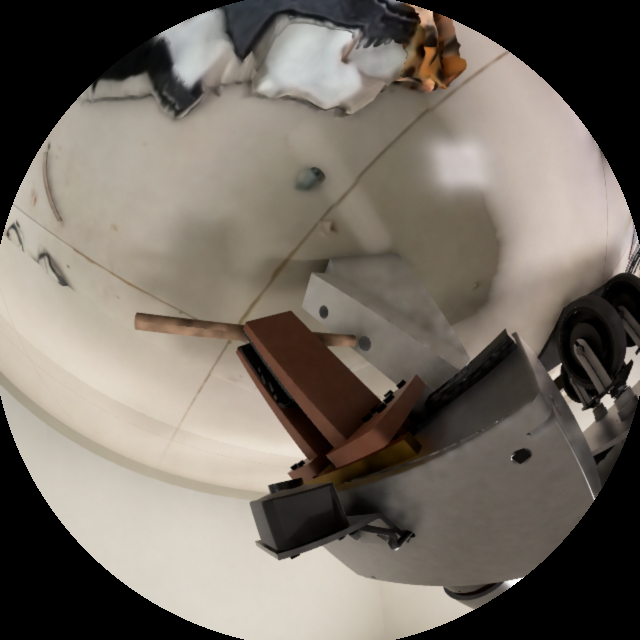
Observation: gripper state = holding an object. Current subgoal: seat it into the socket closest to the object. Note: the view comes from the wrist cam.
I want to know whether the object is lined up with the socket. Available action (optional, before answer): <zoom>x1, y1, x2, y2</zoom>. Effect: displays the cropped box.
<zoom>300, 280, 400, 380</zoom>
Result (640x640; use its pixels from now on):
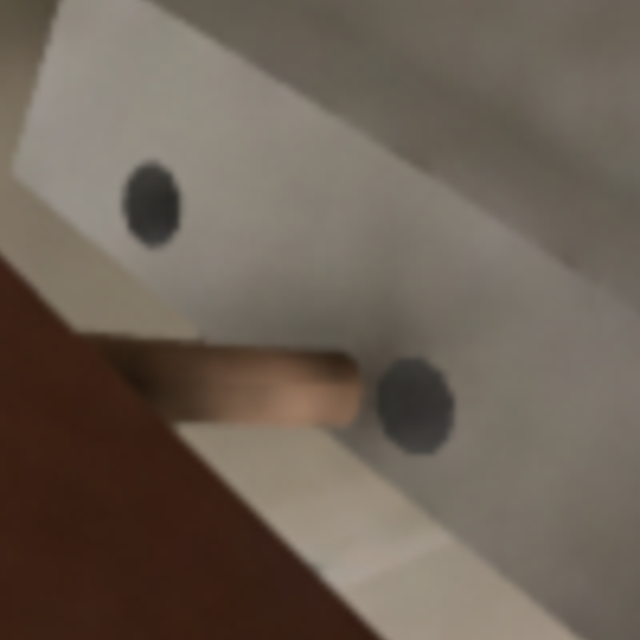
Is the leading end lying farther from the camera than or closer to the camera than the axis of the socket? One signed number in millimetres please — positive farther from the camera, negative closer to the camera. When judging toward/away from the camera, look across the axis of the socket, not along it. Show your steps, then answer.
Leading end at (339, 388), socket at (414, 406)
Gap along the axis ≈ 2.8 mm
Pushed straight in, it lands at (358, 383)
Its miss has a component of 49.9 px farther from the camera
Scale that way ≈ 8.32 px/mm
Offset = 49.9 / 8.32 = 6.0 mm
Answer: 6.0
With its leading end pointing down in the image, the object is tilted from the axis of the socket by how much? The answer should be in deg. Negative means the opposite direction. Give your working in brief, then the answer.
Leading end at (339, 388)
20 mm back along its center line: (159, 376)
If it were straight, that would be at (187, 422)
The difference has a component of 51.6 px up in the image
At about 11.81 px/mm, that's 51.6 / 11.81 = 4.4 mm
Its tail end leans asin(4.4 / 20) = 13° that way, so its leading end points down in the image
Answer: 13
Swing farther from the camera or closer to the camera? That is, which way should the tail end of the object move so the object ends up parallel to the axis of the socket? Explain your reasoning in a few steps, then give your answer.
If it were straight, the object would be seen about 41° from end-on
It's seen about 50° from end-on
Its tail end leans 50 - 41 = 9° farther from the camera, so its leading end points closer to the camera
Answer: closer
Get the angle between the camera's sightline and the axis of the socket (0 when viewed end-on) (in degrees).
38 degrees
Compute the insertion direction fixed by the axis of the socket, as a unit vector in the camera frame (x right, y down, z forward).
[0.74, -0.08, 0.67]
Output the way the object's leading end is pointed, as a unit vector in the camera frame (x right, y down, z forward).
[0.85, 0.10, 0.52]
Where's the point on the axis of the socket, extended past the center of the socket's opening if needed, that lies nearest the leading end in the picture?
(396, 411)
